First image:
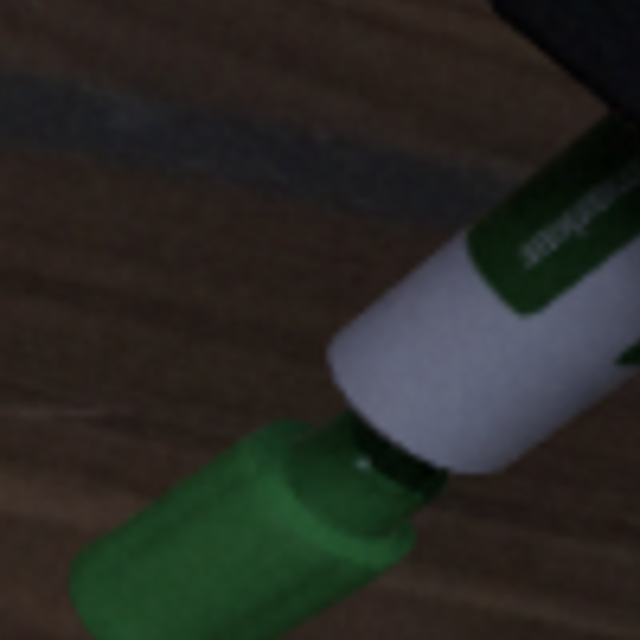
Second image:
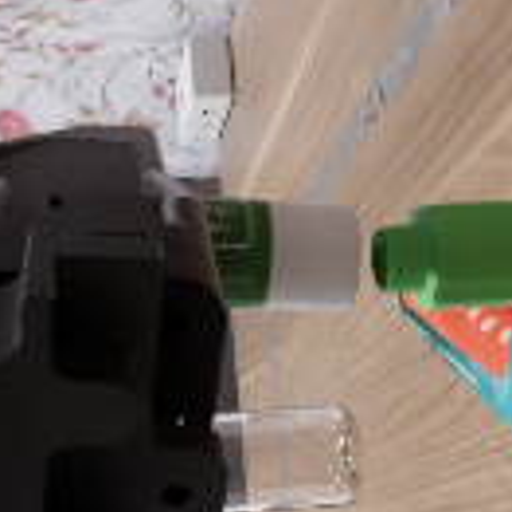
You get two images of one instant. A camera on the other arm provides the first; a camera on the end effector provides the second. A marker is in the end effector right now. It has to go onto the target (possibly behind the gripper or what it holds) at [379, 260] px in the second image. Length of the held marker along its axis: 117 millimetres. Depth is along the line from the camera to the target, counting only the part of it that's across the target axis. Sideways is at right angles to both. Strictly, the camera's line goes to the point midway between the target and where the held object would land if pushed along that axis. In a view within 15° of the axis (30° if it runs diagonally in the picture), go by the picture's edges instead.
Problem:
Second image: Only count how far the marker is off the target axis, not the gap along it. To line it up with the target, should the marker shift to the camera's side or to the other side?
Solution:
the camera's side

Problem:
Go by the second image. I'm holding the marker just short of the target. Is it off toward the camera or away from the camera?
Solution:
It's off away from the camera.

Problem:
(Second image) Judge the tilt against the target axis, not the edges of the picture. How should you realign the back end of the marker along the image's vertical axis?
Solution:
Tilt it down
